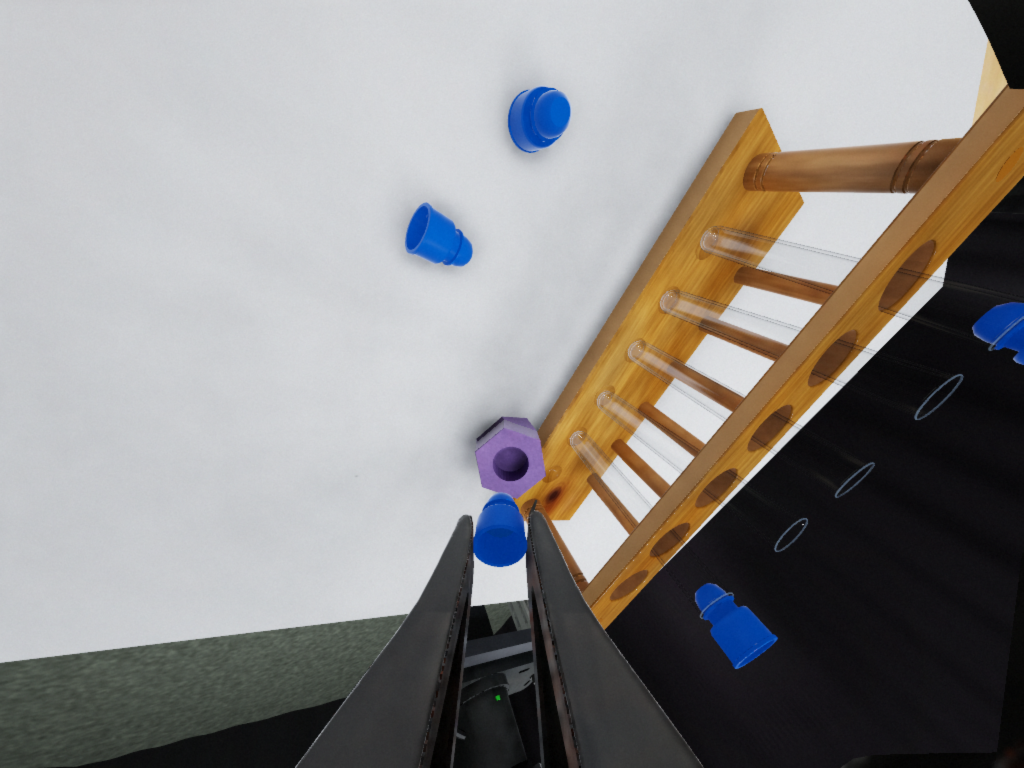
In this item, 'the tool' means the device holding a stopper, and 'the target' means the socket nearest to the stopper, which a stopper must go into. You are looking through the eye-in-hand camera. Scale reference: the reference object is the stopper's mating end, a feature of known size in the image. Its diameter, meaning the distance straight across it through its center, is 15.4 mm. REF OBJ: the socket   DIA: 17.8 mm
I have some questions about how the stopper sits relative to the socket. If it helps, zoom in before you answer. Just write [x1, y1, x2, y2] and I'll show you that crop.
[380, 380, 580, 580]
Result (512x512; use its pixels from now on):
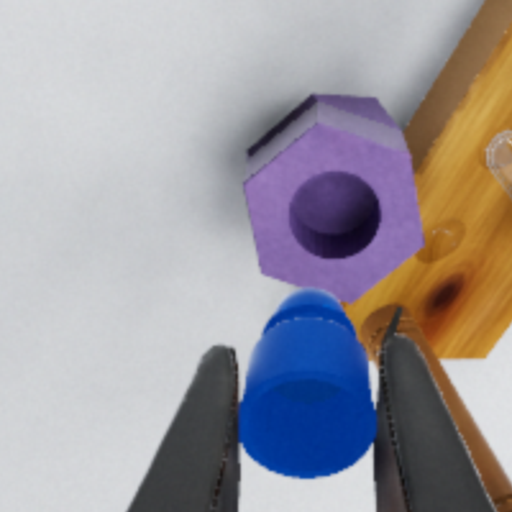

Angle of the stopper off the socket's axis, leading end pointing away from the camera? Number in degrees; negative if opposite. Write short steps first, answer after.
If it were straight, the stopper would be seen about 28° from end-on
It's seen about 40° from end-on
Its back end leans 40 - 28 = 12° away from the camera, so its leading end points towards the camera
=> -12

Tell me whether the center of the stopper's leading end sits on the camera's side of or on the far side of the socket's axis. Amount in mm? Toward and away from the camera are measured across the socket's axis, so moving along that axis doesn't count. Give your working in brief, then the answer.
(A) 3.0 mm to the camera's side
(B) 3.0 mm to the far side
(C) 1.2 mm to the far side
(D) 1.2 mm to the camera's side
Leading end at (309, 309), socket at (334, 215)
Gap along the axis ≈ 41.3 mm
Pushed straight in, it lands at (311, 201)
Its miss has a component of 15.0 px towards the camera
Scale that way ≈ 4.98 px/mm
Offset = 15.0 / 4.98 = 3.0 mm
=> A

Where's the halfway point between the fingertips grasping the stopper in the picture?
(309, 372)

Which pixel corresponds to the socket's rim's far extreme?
(335, 259)

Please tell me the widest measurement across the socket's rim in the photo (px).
93 px

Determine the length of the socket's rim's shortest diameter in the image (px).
88 px

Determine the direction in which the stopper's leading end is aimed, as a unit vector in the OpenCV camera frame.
[-0.02, -0.33, 0.94]

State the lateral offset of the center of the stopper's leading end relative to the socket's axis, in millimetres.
5.3 mm
